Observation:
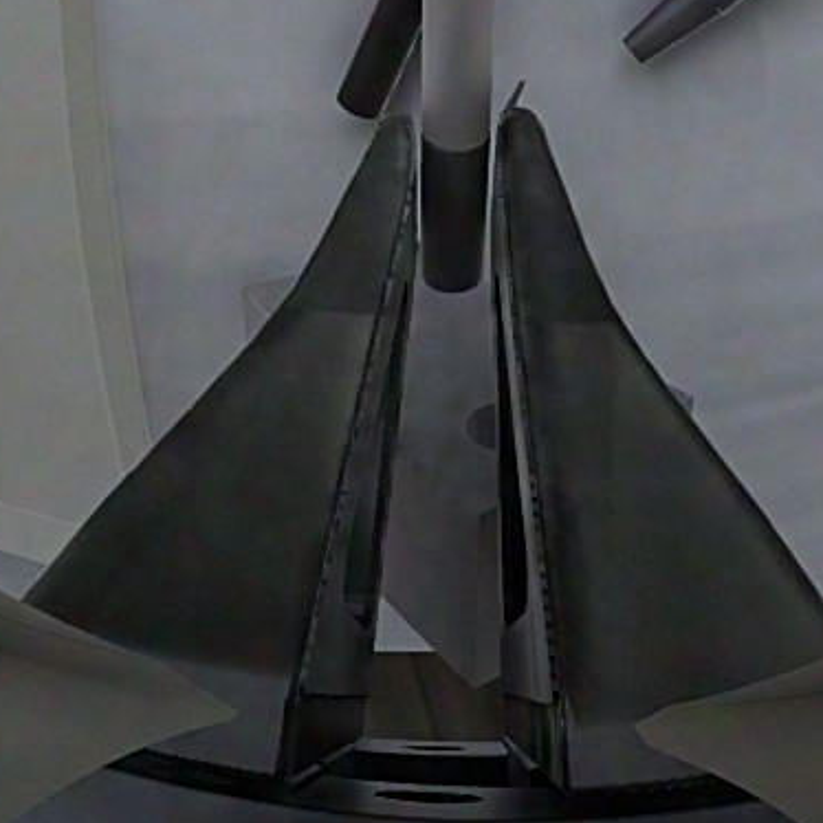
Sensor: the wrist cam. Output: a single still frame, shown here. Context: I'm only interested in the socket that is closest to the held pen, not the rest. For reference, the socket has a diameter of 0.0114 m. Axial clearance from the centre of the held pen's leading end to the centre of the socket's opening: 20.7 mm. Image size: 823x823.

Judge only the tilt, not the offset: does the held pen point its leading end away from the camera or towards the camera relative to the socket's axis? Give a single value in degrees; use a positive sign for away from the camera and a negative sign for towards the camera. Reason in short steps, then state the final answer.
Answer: If it were straight, the held pen would be seen about 61° from end-on
It's seen about 47° from end-on
Its tail end leans 61 - 47 = 14° towards the camera, so its leading end points away from the camera
Final answer: 14
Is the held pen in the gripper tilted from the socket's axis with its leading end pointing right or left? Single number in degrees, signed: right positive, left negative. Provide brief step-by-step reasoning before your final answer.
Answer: Leading end at (452, 273)
30 mm back along its center line: (457, 87)
If it were straight, that would be at (452, 64)
The difference has a component of 6.8 px right
At about 8.24 px/mm, that's 6.8 / 8.24 = 0.8 mm
Its tail end leans asin(0.8 / 30) = 2° that way, so its leading end points left
Final answer: -2
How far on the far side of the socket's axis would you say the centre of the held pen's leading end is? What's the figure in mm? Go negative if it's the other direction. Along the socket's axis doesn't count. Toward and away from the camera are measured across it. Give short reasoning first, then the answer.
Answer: Leading end at (452, 273), socket at (507, 425)
Gap along the axis ≈ 20.7 mm
Pushed straight in, it lands at (451, 392)
Its miss has a component of 32.8 px away from the camera
Scale that way ≈ 4.12 px/mm
Offset = 32.8 / 4.12 = 8.0 mm
Final answer: 8.0
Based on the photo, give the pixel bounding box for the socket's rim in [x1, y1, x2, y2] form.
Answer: [466, 402, 549, 450]
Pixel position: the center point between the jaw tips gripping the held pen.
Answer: (457, 140)
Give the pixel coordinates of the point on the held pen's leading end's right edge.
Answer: (484, 274)
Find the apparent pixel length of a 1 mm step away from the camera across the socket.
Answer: 4.3
